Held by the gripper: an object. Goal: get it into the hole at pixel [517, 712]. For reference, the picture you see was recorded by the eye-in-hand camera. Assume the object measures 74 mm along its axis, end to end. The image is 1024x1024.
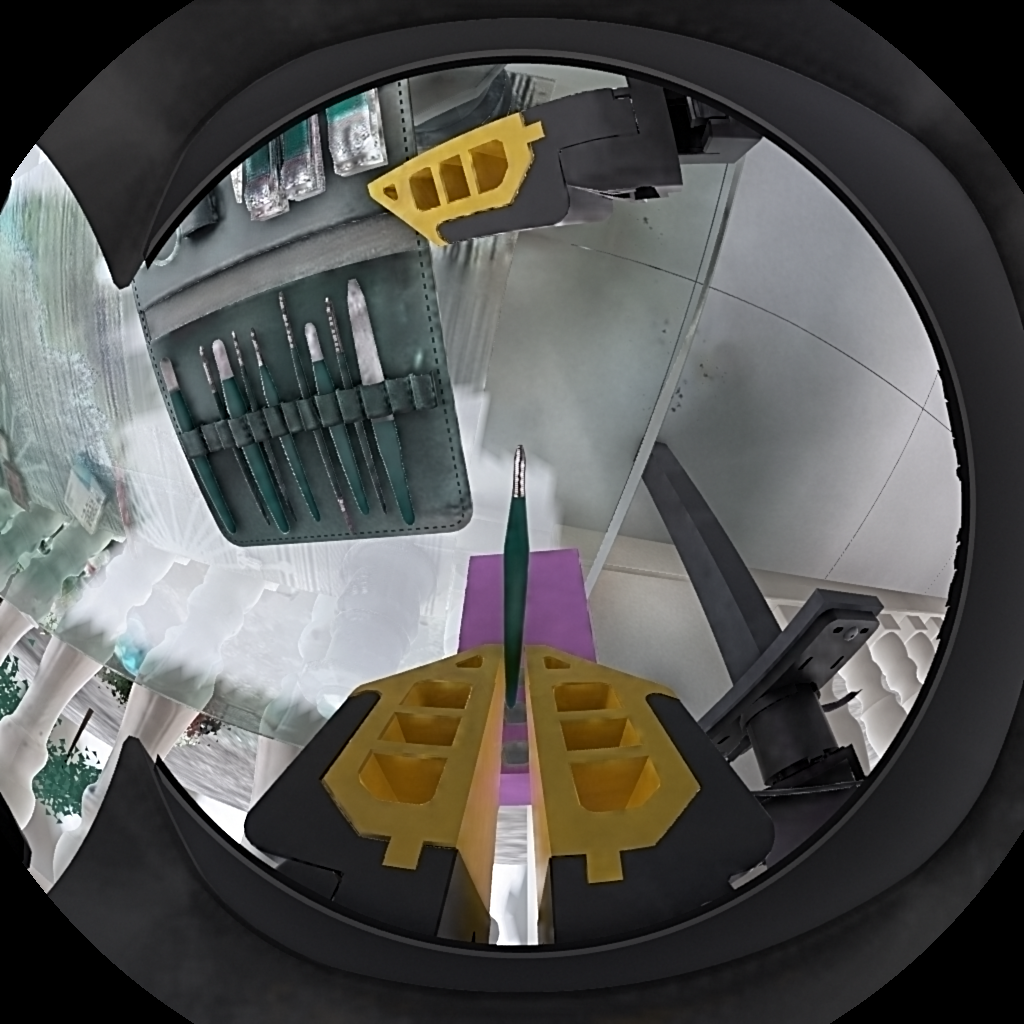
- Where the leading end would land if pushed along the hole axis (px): (516, 731)

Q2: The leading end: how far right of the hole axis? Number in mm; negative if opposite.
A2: -1.5

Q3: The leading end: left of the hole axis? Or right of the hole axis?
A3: Left
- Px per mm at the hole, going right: 3.2
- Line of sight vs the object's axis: 32.8 deg
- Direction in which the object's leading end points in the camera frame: [-0.03, 0.86, 0.50]

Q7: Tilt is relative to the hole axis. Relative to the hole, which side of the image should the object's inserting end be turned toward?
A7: Right

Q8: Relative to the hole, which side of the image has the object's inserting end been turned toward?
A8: Left
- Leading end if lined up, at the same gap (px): (511, 687)

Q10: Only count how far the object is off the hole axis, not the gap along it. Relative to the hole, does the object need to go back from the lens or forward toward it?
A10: Back from the lens, 6.4 mm.

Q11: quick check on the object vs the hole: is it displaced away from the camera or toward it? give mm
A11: toward the camera, 6.4 mm
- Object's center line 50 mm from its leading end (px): (516, 563)
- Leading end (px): (510, 707)

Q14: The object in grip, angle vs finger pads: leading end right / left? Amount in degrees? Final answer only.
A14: Left, 2.9 deg

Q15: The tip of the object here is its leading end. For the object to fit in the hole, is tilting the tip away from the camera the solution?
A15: Yes

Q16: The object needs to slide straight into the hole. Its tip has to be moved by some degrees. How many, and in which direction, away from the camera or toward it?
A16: 2.6 degrees, away from the camera.
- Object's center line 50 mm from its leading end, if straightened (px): (482, 575)
